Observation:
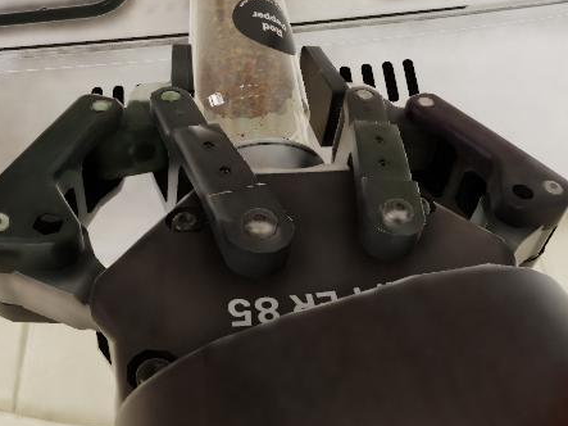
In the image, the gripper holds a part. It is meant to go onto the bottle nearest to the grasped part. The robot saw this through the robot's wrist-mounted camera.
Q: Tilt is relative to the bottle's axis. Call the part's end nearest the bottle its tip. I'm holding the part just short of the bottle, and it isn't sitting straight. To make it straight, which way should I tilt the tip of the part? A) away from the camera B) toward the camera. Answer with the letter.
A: B
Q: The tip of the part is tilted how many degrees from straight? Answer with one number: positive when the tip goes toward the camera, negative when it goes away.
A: -9.4°
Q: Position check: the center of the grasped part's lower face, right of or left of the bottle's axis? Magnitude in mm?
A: Right, 0.5 mm
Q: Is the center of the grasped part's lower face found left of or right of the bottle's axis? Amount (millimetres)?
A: Right, 0.5 mm
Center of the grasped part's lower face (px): (256, 187)
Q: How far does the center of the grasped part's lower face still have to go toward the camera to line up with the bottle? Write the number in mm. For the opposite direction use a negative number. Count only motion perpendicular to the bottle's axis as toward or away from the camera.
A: 0.1
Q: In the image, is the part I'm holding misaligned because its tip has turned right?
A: No
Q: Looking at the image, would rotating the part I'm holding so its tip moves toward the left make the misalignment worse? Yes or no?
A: Yes
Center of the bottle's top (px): (252, 162)
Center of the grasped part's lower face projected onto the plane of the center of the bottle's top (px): (254, 162)
